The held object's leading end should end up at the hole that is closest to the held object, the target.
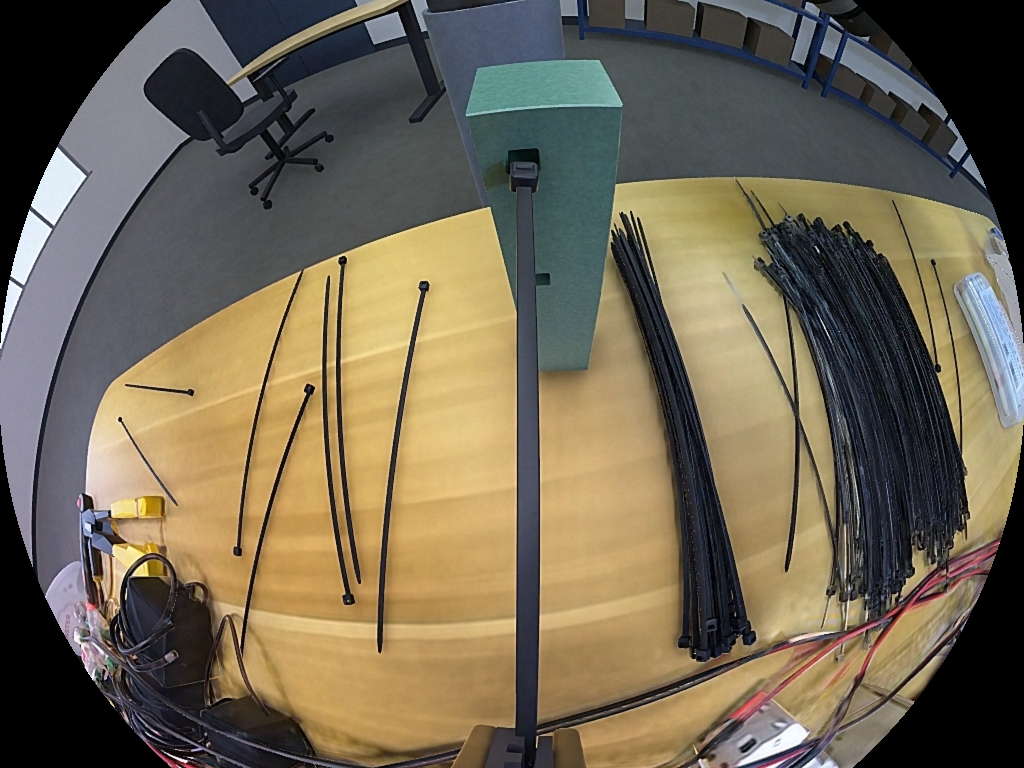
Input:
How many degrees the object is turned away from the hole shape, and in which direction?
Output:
10° clockwise
